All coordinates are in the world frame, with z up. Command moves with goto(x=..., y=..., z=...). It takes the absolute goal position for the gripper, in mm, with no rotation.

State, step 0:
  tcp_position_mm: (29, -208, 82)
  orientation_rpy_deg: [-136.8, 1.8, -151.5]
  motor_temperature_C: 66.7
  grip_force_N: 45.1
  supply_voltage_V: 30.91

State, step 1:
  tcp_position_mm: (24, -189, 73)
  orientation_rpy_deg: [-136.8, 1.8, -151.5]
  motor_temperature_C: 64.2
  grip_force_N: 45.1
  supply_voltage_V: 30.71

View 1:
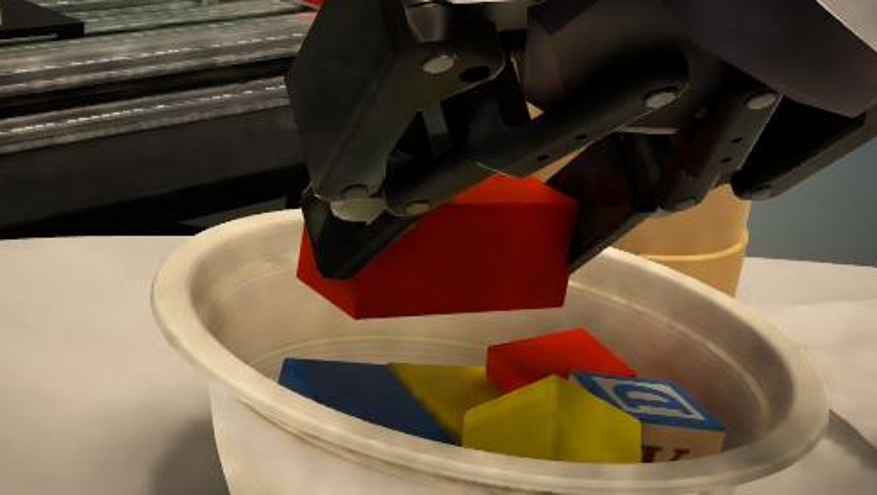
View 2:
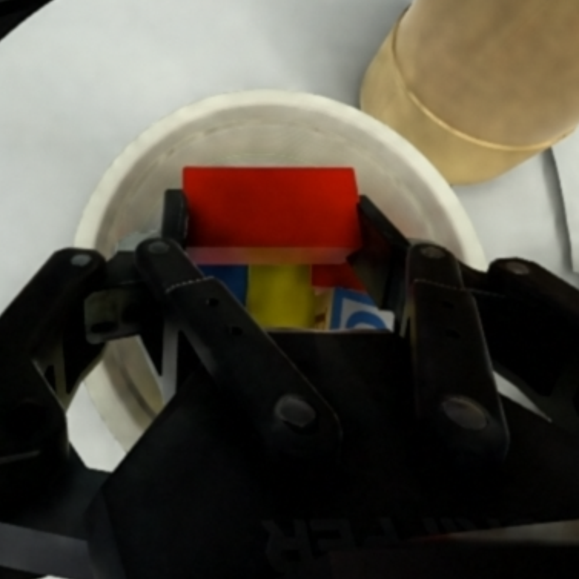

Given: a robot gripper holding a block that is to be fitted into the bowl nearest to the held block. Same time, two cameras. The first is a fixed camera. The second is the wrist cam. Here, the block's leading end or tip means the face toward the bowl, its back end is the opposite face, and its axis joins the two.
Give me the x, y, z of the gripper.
(24, -189, 73)
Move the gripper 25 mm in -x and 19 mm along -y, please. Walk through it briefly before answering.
Now at (24, -189, 73)
Move by (-25, -19, 0)
x: 24 - 25 = -1
y: -189 - 19 = -208
z: 73 + 0 = 73
Final answer: goto(x=-1, y=-208, z=73)
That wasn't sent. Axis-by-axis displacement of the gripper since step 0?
(-5, 19, -9)
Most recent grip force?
45.1 N
